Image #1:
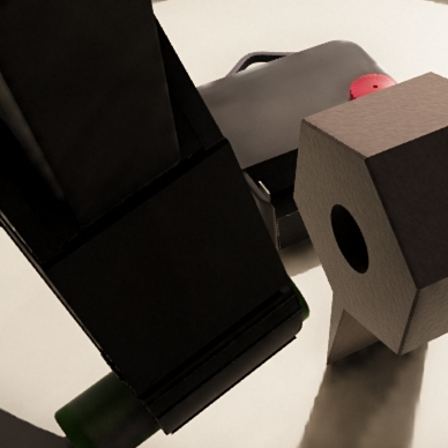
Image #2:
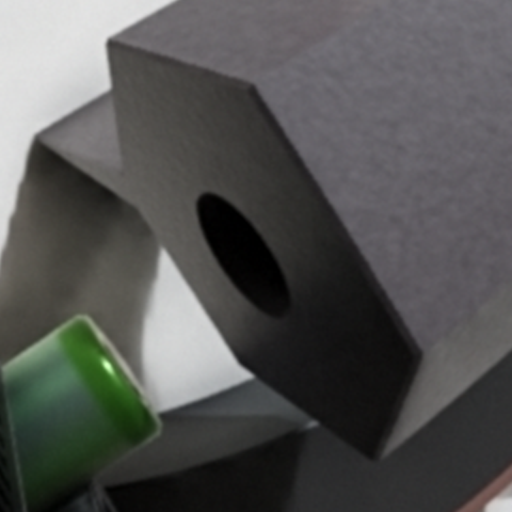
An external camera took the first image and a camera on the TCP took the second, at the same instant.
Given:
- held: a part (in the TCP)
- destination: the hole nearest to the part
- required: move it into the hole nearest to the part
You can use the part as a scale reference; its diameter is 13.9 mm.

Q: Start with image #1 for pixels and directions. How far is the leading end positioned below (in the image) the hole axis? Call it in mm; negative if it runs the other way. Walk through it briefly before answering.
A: Leading end at [290, 285], hole at [349, 239]
Gap along the axis ≈ 15.3 mm
Pushed straight in, it lands at [358, 256]
Its miss has a component of 19.4 px toward the bottom of the picture
Scale that way ≈ 5.06 px/mm
Offset = 19.4 / 5.06 = 3.8 mm
Answer: 3.8

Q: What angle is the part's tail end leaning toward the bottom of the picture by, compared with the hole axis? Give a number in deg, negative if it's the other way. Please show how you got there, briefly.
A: Leading end at [290, 285]
30 mm back along its center line: [162, 380]
If it were straight, that would be at [145, 348]
The difference has a component of 36.9 px toward the bottom of the picture
At about 5.45 px/mm, that's 36.9 / 5.45 = 6.8 mm
Its tail end leans asin(6.8 / 30) = 13° that way, so its leading end points toward the top of the picture
Answer: 13

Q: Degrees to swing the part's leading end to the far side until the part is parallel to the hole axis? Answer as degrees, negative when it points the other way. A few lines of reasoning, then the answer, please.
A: If it were straight, the part would be seen about 73° from end-on
It's seen about 79° from end-on
Its tail end leans 79 - 73 = 6° to the far side, so its leading end points to the near side
Answer: 6

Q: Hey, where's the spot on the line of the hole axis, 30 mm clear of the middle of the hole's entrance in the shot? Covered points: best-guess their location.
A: [212, 297]

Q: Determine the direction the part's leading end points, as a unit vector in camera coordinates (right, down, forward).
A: [0.77, -0.59, 0.25]

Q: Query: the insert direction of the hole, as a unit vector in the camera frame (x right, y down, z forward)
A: [0.85, -0.38, 0.37]

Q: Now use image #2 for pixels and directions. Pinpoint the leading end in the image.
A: [126, 369]

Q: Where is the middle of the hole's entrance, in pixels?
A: [242, 256]

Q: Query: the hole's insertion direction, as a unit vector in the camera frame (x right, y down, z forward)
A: [0.81, -0.52, 0.27]

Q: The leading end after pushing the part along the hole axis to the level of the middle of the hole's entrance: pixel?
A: [249, 284]

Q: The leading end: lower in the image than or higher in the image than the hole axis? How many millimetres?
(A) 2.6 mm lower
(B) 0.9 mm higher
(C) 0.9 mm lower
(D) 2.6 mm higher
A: A

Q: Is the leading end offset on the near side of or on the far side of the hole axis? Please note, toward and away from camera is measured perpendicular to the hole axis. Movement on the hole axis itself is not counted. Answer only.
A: Far side

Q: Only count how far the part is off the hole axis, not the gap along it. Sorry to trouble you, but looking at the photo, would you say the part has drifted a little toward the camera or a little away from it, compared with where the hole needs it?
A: away
